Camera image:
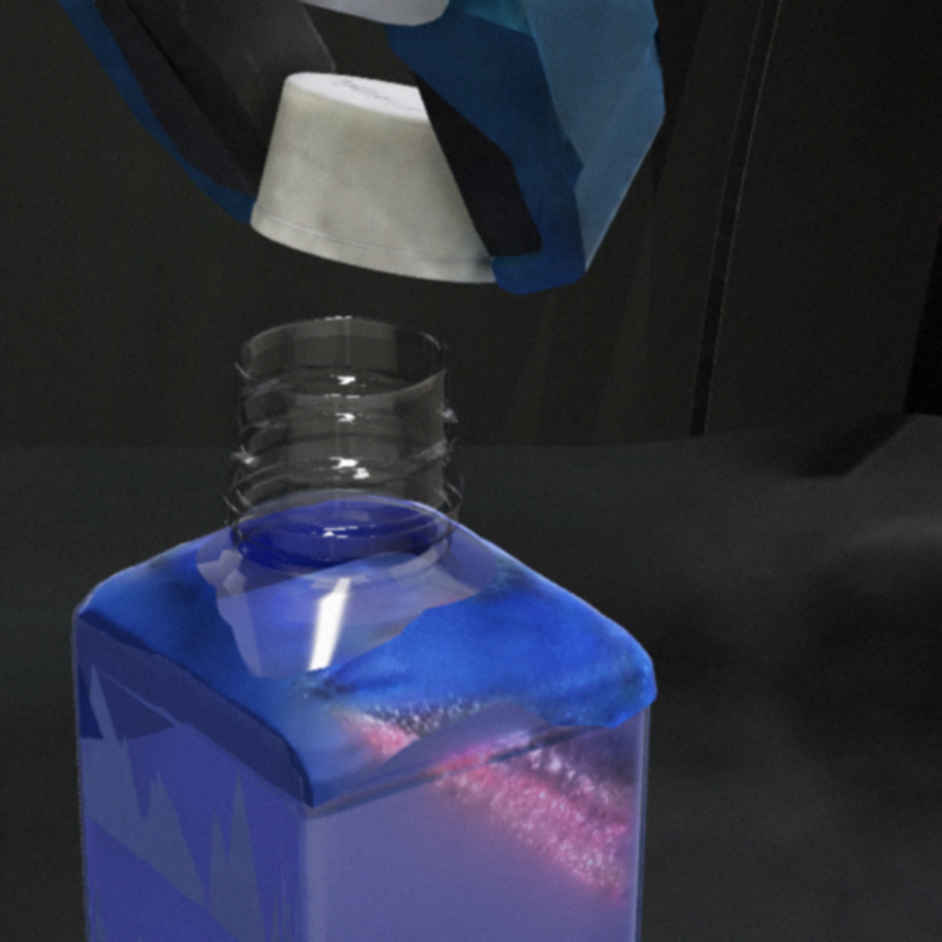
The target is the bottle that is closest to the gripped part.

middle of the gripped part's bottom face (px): (380, 249)
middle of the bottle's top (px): (341, 353)
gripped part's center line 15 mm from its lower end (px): (399, 154)
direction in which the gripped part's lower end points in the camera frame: [-0.20, 0.95, 0.22]
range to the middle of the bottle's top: 49.9 cm
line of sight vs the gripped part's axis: 81°
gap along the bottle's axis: 16 mm
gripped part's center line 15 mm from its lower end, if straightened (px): (379, 156)
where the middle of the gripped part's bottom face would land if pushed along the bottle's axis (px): (380, 343)

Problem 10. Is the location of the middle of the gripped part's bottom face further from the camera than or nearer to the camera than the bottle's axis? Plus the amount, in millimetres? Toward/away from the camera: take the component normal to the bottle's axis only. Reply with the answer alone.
4 mm further

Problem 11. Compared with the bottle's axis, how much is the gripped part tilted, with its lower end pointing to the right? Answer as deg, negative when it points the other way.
-12

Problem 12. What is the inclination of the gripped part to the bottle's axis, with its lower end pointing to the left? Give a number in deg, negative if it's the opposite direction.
12

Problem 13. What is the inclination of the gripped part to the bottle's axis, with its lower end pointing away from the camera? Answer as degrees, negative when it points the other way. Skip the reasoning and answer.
-11

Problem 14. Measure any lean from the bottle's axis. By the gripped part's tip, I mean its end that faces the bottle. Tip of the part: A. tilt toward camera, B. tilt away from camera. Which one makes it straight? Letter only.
B

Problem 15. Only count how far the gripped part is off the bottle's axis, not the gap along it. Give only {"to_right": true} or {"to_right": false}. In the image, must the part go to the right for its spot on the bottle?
{"to_right": false}

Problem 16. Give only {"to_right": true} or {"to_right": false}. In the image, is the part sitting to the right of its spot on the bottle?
{"to_right": true}
